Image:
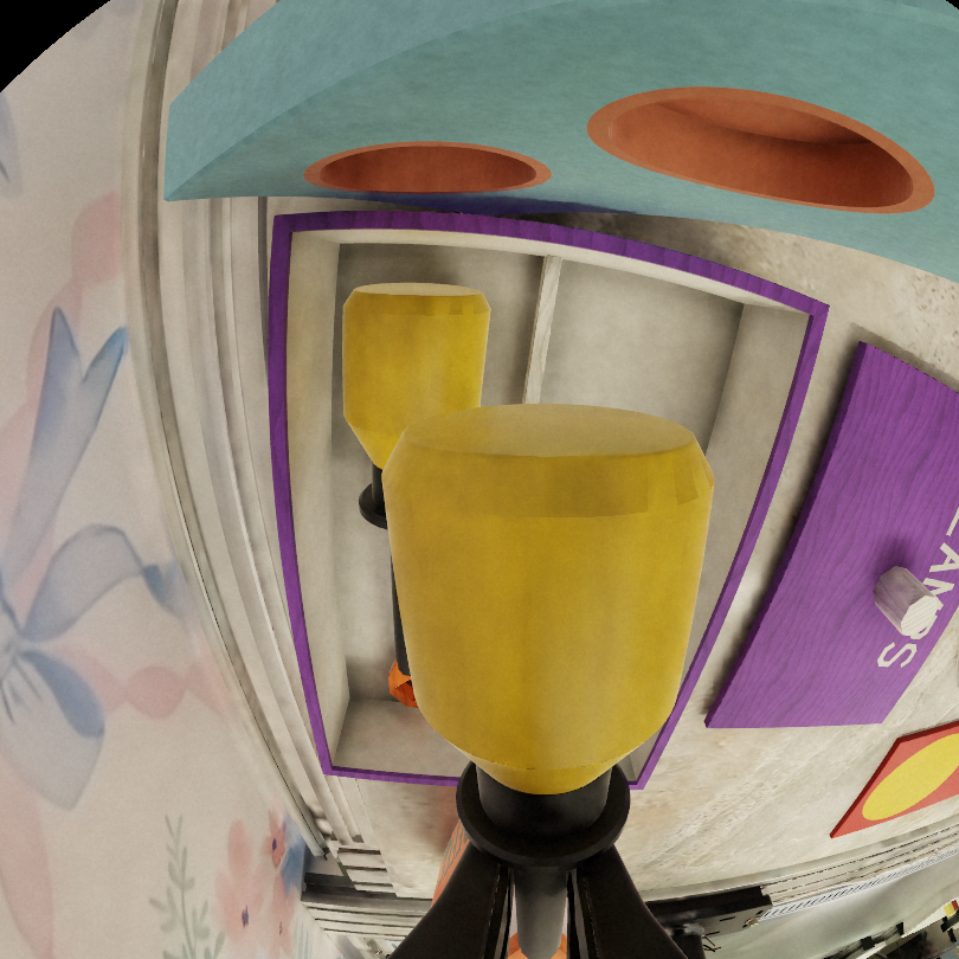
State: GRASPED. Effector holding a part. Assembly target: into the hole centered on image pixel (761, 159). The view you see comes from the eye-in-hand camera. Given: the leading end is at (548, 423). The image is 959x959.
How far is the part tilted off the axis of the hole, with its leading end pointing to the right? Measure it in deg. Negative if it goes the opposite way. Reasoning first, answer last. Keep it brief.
Leading end at (548, 423)
50 mm back along its center line: (544, 760)
If it were straight, that would be at (520, 742)
The difference has a component of 28.2 px to the right
At about 6.33 px/mm, that's 28.2 / 6.33 = 4.5 mm
Its back end leans asin(4.5 / 50) = 5° that way, so its leading end points to the left
=> -5
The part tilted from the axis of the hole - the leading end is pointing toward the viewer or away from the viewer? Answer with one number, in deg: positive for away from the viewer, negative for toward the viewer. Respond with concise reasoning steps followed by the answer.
If it were straight, the part would be seen about 104° from end-on
It's seen about 100° from end-on
Its back end leans 104 - 100 = 4° toward the viewer, so its leading end points away from the viewer
=> 4
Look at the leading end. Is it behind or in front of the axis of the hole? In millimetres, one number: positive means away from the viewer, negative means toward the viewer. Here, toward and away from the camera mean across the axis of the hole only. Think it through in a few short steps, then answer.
Leading end at (548, 423), hole at (761, 159)
Gap along the axis ≈ 36.0 mm
Pushed straight in, it lands at (576, 88)
Its miss has a component of 46.5 px toward the viewer
Scale that way ≈ 2.9 px/mm
Offset = 46.5 / 2.9 = 16.0 mm
=> -16.0
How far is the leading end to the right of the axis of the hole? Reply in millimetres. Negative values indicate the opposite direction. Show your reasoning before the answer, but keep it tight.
Leading end at (548, 423), hole at (761, 159)
Gap along the axis ≈ 36.0 mm
Pushed straight in, it lands at (576, 88)
Its miss has a component of 188.7 px to the left
Scale that way ≈ 9.45 px/mm
Offset = 188.7 / 9.45 = 20.0 mm
=> -20.0
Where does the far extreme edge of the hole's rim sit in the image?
(740, 189)
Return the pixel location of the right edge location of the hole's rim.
(899, 203)
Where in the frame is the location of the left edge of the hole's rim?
(608, 136)
